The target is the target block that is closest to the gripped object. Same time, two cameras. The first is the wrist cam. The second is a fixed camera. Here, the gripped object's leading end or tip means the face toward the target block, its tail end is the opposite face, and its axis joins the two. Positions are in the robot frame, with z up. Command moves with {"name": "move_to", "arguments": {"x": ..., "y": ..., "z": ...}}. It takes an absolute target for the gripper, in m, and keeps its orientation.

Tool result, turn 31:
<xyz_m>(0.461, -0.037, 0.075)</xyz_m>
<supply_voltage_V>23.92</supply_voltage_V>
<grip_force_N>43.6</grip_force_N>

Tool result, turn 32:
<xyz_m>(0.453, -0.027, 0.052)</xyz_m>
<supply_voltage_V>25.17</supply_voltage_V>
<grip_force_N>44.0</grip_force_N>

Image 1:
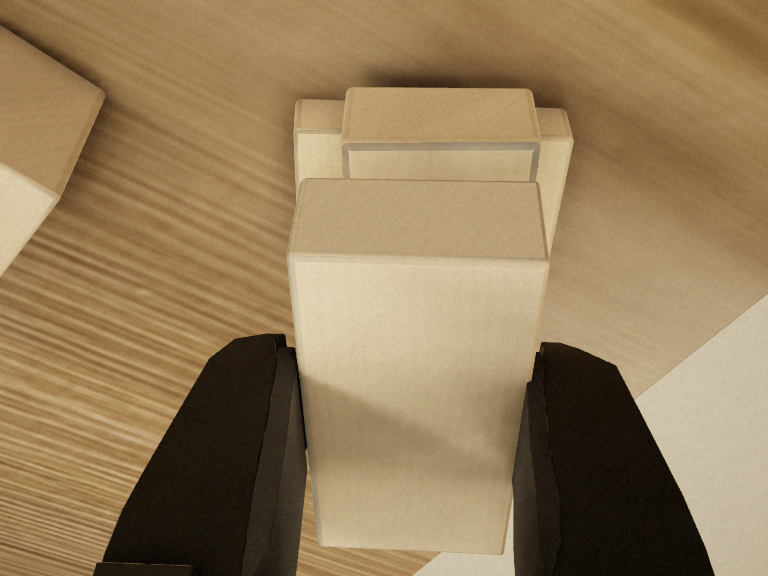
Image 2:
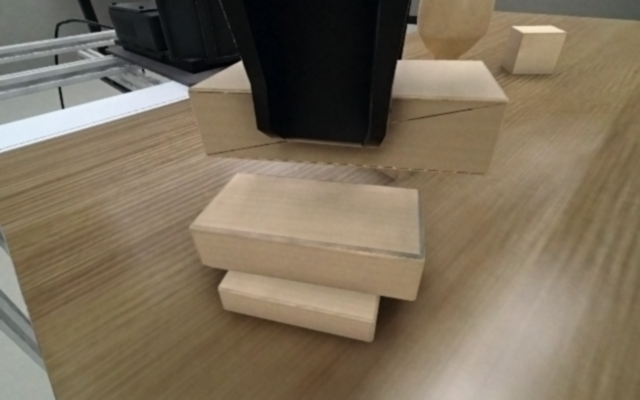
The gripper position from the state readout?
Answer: (0.453, -0.027, 0.052)
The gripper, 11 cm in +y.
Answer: {"name": "move_to", "arguments": {"x": 0.453, "y": 0.083, "z": 0.052}}
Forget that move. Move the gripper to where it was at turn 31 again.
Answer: {"name": "move_to", "arguments": {"x": 0.461, "y": -0.037, "z": 0.075}}
